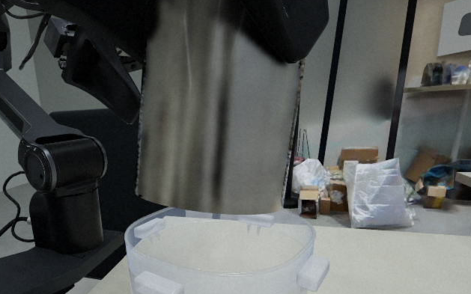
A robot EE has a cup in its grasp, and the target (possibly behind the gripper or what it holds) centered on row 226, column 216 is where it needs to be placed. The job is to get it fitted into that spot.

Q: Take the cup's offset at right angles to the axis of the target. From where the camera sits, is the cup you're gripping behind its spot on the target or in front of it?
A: Behind
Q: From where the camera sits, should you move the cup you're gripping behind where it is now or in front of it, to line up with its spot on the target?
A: In front
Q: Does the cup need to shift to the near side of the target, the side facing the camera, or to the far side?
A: near
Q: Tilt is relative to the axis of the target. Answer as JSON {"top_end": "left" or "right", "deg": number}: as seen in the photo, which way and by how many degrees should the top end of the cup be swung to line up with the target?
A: {"top_end": "left", "deg": 7}
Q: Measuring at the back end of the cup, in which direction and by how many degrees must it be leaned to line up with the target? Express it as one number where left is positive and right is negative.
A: +7°
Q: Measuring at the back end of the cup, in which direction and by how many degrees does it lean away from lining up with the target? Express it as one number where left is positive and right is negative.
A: -7°
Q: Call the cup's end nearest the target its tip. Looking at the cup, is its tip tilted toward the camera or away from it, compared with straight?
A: toward
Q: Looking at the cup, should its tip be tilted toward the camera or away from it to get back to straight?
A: away
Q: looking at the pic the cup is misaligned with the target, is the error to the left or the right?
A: to the left
